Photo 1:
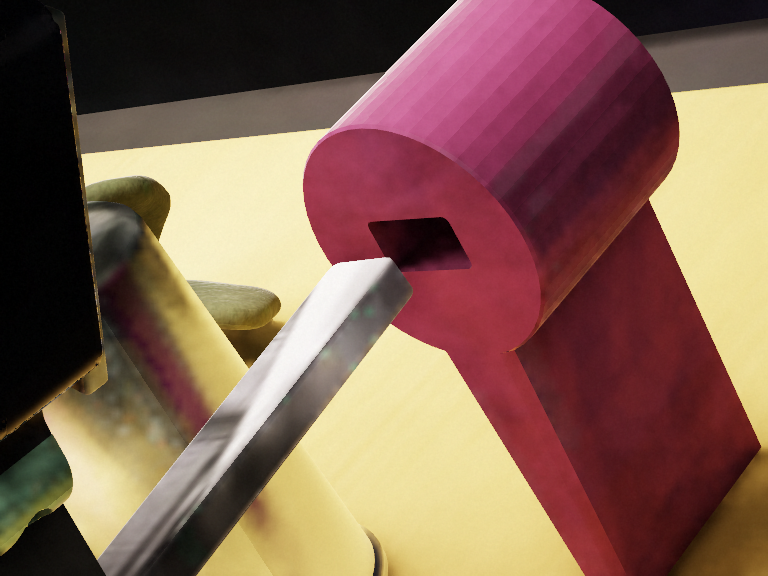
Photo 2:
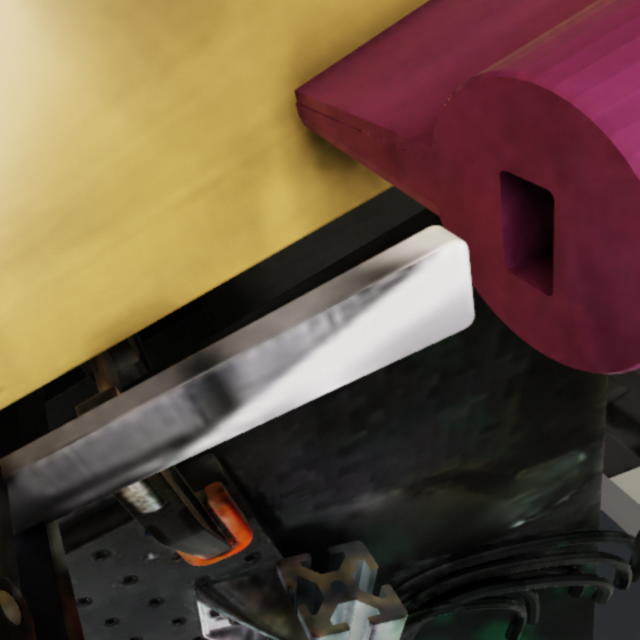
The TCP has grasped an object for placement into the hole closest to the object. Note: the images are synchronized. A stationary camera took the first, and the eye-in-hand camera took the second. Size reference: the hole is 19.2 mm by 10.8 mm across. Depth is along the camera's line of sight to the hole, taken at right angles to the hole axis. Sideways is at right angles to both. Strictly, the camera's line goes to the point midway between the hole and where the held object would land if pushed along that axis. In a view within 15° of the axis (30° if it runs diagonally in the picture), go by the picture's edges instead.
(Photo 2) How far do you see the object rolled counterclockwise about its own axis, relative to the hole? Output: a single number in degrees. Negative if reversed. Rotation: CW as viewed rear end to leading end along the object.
5

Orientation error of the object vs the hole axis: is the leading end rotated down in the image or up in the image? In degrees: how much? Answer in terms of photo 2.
down, 1 degree

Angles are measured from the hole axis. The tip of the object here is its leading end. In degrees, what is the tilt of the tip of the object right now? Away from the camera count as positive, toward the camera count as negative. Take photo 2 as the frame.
-3°

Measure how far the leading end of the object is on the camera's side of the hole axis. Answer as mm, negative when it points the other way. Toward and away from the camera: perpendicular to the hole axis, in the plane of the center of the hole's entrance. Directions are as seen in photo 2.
2

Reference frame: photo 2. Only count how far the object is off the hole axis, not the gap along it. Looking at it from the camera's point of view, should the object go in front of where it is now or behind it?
behind
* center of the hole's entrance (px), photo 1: (419,245)
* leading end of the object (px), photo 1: (376,273)
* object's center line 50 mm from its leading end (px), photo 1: (212,481)
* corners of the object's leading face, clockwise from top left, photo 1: (332,261), (394,250), (420,286), (358,296)
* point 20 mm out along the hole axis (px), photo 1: (352,317)
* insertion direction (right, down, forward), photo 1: [0.56, -0.61, 0.57]
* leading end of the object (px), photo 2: (462,269)
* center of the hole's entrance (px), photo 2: (526,235)
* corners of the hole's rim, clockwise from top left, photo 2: (499,168), (554,192), (552,299), (504,268)
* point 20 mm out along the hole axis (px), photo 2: (393,304)
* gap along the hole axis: 10 mm
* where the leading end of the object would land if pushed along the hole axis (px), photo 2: (534,232)
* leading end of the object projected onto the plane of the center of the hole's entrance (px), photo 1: (409,237)

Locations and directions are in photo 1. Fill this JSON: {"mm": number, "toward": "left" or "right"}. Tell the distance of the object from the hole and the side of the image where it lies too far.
{"mm": 2, "toward": "left"}

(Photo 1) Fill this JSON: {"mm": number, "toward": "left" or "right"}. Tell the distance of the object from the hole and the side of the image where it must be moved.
{"mm": 2, "toward": "right"}
